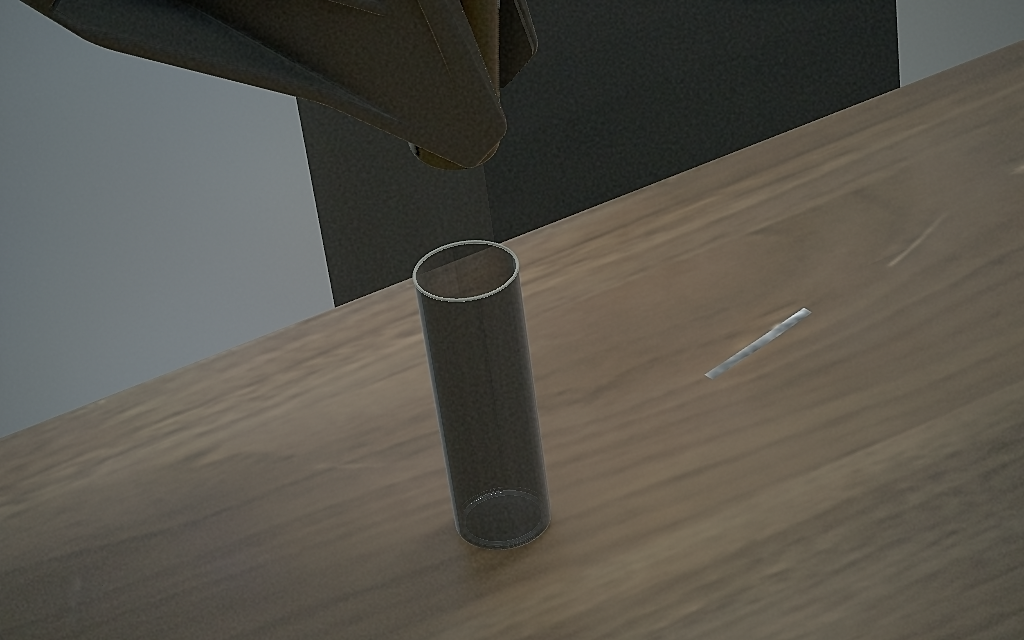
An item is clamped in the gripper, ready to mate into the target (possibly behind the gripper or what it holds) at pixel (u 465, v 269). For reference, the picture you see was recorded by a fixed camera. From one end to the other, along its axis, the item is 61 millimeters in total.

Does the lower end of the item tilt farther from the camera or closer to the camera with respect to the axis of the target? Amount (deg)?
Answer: farther, 13°
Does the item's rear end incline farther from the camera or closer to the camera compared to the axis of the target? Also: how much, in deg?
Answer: closer, 13°
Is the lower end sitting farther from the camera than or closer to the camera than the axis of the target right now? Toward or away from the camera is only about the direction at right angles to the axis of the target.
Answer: farther
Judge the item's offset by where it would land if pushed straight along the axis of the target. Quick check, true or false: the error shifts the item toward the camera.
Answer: False
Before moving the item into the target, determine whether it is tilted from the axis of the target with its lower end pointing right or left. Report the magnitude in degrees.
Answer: left, 5°
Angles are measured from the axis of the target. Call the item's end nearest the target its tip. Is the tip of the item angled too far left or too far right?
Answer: Too far left
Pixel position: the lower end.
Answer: (454, 140)
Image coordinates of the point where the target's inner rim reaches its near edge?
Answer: (469, 297)
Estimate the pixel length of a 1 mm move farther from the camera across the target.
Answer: 3.1
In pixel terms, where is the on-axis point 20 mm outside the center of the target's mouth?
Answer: (450, 173)
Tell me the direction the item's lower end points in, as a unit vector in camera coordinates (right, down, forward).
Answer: [0.00, 0.68, 0.73]
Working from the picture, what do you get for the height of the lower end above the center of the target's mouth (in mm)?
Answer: 25.8 mm
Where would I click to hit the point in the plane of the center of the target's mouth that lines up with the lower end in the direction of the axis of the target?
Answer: (472, 264)
